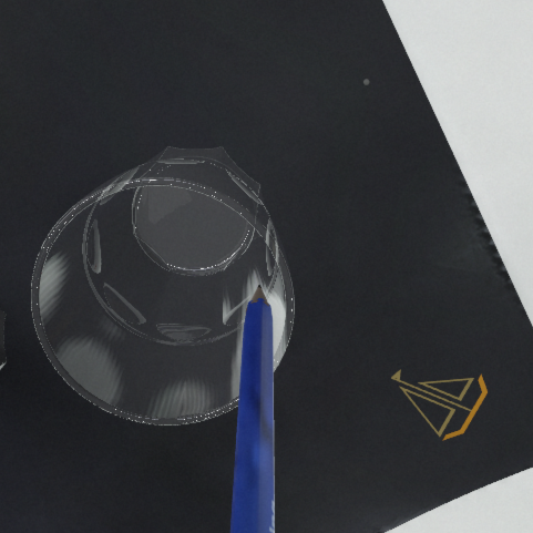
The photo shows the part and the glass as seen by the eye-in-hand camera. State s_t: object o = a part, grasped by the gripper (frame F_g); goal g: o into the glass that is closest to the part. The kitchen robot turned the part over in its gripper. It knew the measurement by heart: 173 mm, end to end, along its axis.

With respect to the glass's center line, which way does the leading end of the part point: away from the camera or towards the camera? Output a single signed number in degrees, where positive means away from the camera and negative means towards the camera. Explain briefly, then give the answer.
If it were straight, the part would be seen about 20° from end-on
It's seen about 26° from end-on
Its tail end leans 26 - 20 = 6° away from the camera, so its leading end points towards the camera
Answer: -6
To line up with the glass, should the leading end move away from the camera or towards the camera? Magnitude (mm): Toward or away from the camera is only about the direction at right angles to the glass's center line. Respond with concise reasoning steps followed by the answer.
Leading end at (259, 285), glass at (161, 308)
Gap along the axis ≈ 2.7 mm
Pushed straight in, it lands at (259, 281)
Its miss has a component of 44.6 px towards the camera
Scale that way ≈ 3.22 px/mm
Offset = 44.6 / 3.22 = 13.9 mm
Answer: away, 13.9 mm
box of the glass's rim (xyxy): [38, 186, 286, 419]
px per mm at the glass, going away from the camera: 3.2
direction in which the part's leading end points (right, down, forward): [0.05, -0.39, 0.92]
